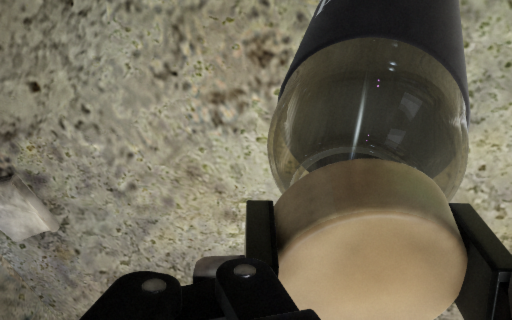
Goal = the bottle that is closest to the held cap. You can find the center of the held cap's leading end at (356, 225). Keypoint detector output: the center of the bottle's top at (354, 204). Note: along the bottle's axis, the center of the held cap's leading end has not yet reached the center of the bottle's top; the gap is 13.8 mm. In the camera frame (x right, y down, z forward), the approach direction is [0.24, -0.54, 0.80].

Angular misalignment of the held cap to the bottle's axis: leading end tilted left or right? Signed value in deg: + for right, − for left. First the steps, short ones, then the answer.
Leading end at (356, 225)
20 mm back along its center line: (367, 280)
If it were straight, that would be at (348, 276)
The difference has a component of 19.5 px right
At about 4.05 px/mm, that's 19.5 / 4.05 = 4.8 mm
Its rear end leans asin(4.8 / 20) = 14° that way, so its leading end points left
Final answer: -14
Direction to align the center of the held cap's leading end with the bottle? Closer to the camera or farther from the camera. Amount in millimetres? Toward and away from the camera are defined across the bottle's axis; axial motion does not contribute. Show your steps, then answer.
Leading end at (356, 225), bottle at (354, 204)
Gap along the axis ≈ 13.8 mm
Pushed straight on, it lands at (361, 196)
Its miss has a component of 8.9 px closer to the camera
Scale that way ≈ 2.66 px/mm
Offset = 8.9 / 2.66 = 3.3 mm
Final answer: Farther, 3.3 mm
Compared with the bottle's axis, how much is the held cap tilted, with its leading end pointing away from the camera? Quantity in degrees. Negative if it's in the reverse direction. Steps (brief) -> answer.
Leading end at (356, 225)
20 mm back along its center line: (367, 280)
If it were straight, that would be at (348, 276)
The difference has a component of 2.9 px farther from the camera
At about 2.87 px/mm, that's 2.9 / 2.87 = 1.0 mm
Its rear end leans asin(1.0 / 20) = 3° that way, so its leading end points closer to the camera
Final answer: -3
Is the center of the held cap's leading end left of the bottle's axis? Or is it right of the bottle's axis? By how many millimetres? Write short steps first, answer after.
Leading end at (356, 225), bottle at (354, 204)
Gap along the axis ≈ 13.8 mm
Pushed straight on, it lands at (361, 196)
Its miss has a component of 5.3 px right
Scale that way ≈ 3.4 px/mm
Offset = 5.3 / 3.4 = 1.6 mm
Final answer: Right, 1.6 mm
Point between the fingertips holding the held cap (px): (353, 229)
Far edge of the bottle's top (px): (346, 254)
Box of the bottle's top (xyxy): [288, 146, 426, 255]
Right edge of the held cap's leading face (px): (446, 227)
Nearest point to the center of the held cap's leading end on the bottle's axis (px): (349, 233)
